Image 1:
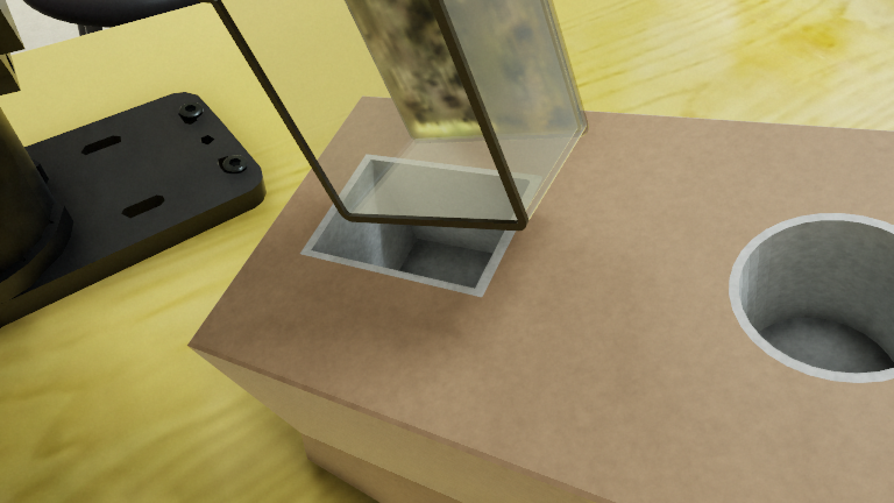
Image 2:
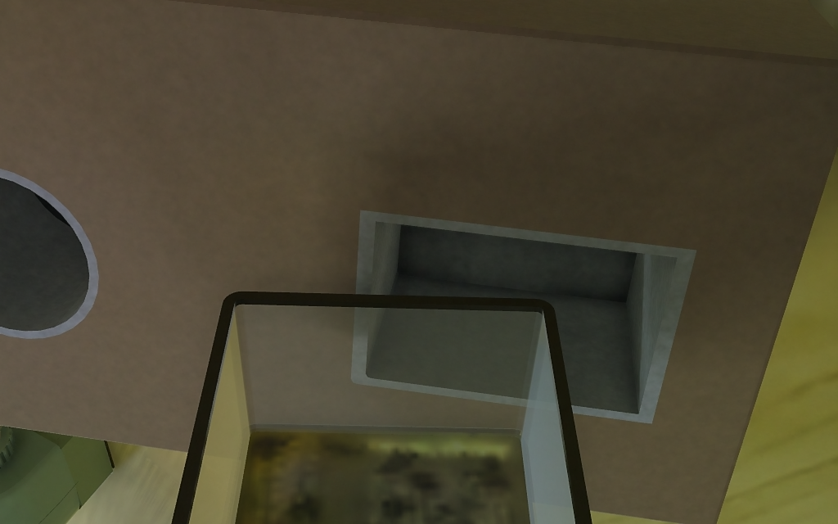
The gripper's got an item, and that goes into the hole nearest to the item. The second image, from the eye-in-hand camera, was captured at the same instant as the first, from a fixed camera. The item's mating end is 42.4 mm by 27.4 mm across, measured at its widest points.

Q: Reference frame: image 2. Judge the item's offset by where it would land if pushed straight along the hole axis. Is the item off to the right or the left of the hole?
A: It's off to the left.

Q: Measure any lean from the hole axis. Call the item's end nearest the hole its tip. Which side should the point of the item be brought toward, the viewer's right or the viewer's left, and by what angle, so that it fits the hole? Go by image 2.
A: The viewer's right, 9.3°

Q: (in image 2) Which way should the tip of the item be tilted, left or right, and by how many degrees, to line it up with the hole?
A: Right, 9.3 degrees

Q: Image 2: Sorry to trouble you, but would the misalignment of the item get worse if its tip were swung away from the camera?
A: No

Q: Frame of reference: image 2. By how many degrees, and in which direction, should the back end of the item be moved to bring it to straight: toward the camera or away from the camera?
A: 9.1°, toward the camera

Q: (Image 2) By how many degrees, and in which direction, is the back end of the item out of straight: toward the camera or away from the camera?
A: 9.1°, away from the camera
